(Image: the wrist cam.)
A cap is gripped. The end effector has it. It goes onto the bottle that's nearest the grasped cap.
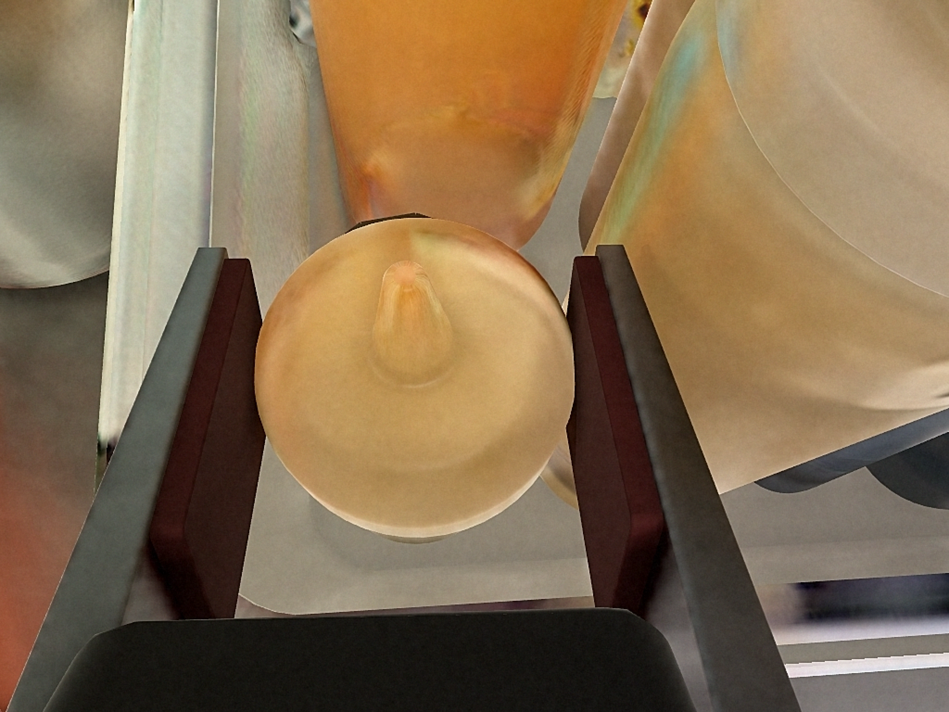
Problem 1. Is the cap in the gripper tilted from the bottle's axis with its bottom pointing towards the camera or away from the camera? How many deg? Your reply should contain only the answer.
1° towards
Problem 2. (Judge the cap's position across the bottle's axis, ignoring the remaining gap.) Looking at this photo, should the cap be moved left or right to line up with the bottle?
It should be moved left.
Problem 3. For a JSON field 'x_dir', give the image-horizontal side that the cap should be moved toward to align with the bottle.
left
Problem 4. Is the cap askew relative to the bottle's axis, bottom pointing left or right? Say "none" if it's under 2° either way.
none
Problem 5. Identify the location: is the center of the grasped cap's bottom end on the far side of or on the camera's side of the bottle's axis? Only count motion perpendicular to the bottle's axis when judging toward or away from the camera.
camera's side
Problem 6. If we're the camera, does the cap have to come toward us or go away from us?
away from us
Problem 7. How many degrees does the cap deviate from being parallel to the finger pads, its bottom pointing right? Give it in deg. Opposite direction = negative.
1
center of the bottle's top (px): [407, 313]
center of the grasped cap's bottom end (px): [419, 389]
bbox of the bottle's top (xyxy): [295, 213, 517, 421]
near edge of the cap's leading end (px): [429, 538]
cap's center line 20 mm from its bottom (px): [413, 345]
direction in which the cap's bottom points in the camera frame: [-0.03, 0.31, 0.95]
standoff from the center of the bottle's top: 1.22 cm
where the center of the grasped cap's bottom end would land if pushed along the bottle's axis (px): [420, 409]
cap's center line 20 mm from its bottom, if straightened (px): [417, 347]
